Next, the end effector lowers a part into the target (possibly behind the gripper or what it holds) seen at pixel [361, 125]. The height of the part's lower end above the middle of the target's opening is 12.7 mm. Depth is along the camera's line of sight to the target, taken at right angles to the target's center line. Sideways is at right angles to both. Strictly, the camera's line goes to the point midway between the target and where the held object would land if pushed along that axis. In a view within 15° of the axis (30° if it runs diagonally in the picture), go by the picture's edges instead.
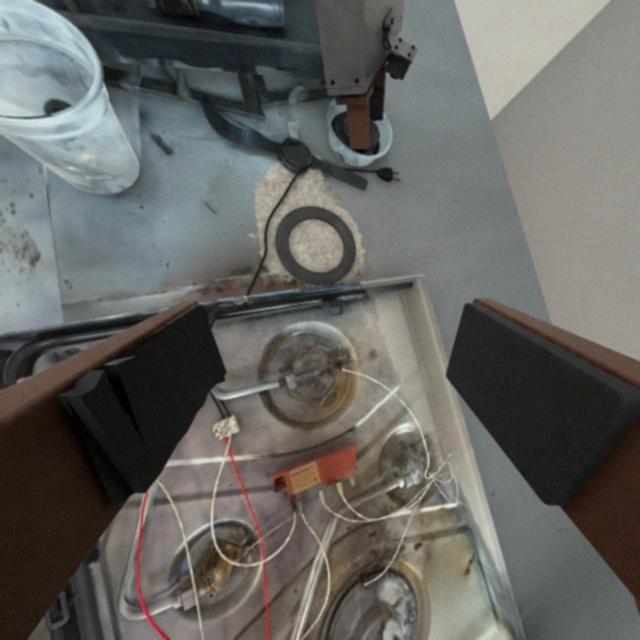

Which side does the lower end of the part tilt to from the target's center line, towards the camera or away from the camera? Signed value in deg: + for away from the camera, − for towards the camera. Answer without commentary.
-4
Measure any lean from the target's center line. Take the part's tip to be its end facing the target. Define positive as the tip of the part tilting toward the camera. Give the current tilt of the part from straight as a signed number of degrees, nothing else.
4
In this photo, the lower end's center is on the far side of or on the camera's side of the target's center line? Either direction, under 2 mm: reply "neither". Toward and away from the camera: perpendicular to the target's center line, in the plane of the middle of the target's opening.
camera's side
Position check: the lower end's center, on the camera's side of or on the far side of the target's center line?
camera's side
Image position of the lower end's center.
(361, 131)
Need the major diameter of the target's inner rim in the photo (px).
69 px
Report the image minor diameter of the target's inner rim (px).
49 px
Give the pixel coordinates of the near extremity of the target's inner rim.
(350, 149)
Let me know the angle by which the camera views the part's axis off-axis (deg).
57°
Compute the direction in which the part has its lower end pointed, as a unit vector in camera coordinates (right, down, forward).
[-0.28, 0.19, 0.94]
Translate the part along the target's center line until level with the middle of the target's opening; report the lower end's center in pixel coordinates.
(357, 139)
